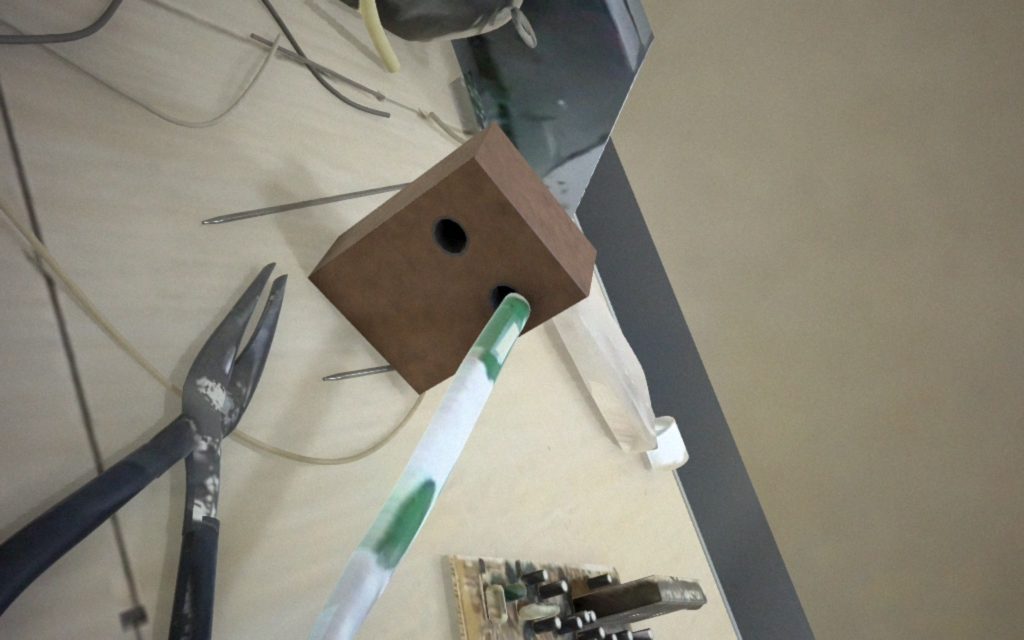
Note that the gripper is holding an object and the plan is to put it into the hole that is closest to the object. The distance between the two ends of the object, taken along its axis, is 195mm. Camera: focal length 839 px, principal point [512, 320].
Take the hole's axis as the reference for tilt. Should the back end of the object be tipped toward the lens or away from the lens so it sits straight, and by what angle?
Toward the lens, 6.6°
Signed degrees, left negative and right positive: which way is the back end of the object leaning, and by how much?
-7.9°
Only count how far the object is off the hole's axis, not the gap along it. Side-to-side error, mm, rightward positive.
4.2 mm
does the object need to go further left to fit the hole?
yes
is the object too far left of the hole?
no
